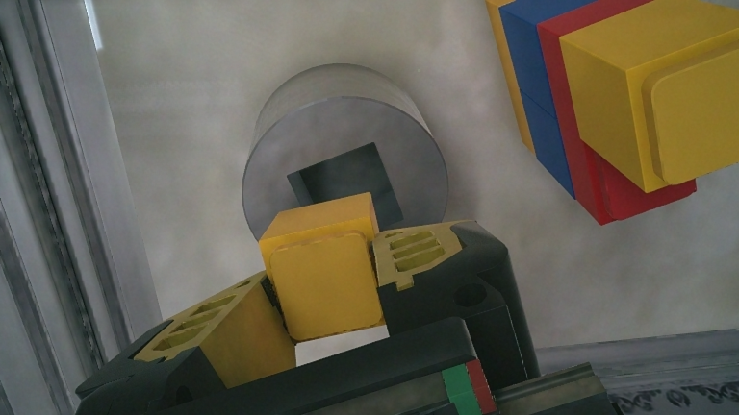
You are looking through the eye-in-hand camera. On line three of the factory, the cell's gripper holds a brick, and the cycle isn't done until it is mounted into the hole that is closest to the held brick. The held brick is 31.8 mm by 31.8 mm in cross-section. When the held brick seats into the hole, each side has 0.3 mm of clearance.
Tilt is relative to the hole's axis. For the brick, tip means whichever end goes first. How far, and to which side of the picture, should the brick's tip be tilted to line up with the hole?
4° to the left

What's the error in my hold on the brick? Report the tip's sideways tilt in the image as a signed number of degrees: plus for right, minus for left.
4°

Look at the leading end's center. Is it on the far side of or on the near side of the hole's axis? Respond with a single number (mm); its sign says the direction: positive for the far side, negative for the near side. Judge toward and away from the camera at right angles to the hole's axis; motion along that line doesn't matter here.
11.5

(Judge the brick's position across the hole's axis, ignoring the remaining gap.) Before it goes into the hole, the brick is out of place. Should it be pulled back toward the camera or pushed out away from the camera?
Pulled back

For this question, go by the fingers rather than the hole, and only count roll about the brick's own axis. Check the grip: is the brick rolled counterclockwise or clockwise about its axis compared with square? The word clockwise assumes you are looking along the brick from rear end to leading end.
Clockwise

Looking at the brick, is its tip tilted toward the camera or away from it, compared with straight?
away

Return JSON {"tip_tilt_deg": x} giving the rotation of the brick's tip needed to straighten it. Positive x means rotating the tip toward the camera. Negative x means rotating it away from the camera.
{"tip_tilt_deg": 15}

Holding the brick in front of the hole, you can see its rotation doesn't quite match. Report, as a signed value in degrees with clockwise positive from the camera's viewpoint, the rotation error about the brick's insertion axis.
+8 degrees

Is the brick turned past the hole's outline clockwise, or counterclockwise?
clockwise
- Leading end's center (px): (335, 246)
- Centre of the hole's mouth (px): (347, 197)
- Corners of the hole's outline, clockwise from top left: (285, 175), (374, 141), (404, 219), (321, 250)
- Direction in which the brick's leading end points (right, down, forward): [0.00, -0.20, 0.98]
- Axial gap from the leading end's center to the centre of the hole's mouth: 13.1 mm
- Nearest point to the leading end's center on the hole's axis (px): (349, 214)
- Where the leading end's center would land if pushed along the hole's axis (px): (333, 228)
